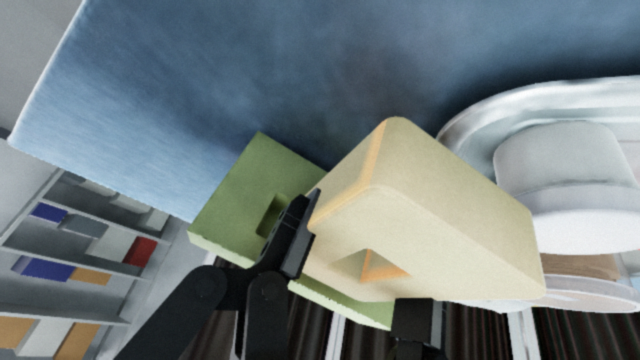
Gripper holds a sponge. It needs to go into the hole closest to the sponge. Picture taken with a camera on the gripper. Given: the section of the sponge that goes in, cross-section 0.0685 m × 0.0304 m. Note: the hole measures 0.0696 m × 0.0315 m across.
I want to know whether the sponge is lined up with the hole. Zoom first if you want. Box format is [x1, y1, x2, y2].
[220, 40, 540, 360]
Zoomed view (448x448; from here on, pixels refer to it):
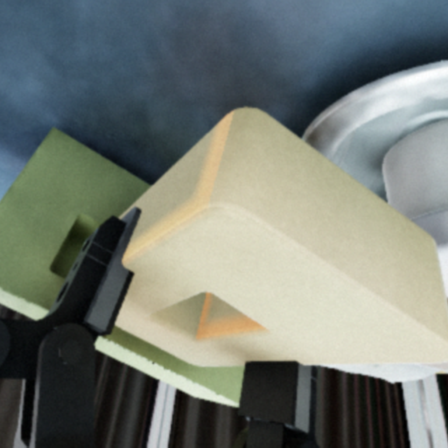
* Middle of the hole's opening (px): (129, 274)
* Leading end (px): (144, 302)
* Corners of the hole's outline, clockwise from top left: (80, 211), (197, 277), (179, 338), (47, 270)
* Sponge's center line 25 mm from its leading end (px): (173, 293)
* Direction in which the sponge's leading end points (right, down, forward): [-0.45, 0.40, 0.80]
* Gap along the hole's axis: 4 mm
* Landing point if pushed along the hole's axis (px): (140, 303)
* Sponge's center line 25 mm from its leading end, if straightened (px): (170, 296)
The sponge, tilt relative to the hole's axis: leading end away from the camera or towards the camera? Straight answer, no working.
Towards
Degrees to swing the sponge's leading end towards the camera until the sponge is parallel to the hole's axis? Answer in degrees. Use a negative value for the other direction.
-4
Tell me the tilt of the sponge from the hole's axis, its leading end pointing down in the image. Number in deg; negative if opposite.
1
